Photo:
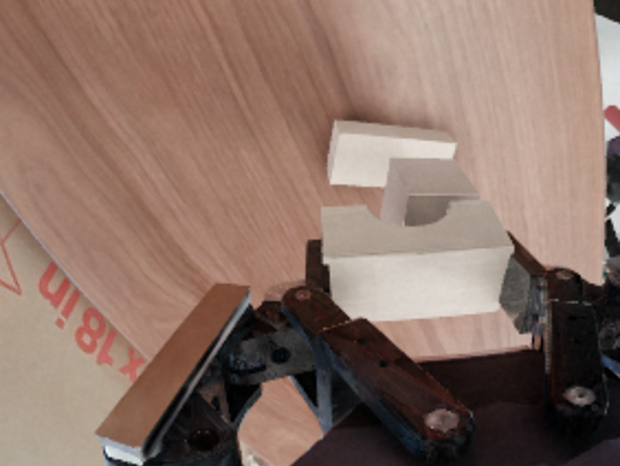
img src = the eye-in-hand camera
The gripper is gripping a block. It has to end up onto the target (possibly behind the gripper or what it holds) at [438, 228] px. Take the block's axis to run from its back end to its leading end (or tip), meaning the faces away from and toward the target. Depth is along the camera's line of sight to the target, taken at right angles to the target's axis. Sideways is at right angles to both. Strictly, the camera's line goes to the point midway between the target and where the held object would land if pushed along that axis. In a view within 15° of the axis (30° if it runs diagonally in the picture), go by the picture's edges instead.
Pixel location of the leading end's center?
(404, 235)

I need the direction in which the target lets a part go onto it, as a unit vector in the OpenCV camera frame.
[-0.15, -0.53, 0.83]

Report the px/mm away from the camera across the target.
1.9

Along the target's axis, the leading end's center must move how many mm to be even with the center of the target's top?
3.5 mm

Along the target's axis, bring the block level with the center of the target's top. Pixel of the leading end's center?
(402, 230)

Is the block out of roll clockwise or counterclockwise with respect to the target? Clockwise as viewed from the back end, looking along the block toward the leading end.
Counterclockwise

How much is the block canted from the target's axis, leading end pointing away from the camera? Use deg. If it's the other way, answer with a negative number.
+4

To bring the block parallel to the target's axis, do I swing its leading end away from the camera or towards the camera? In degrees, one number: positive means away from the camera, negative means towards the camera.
-4

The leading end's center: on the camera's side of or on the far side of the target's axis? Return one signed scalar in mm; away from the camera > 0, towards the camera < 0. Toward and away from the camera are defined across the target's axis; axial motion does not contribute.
-6.9

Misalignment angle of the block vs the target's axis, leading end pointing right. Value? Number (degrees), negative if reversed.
+4
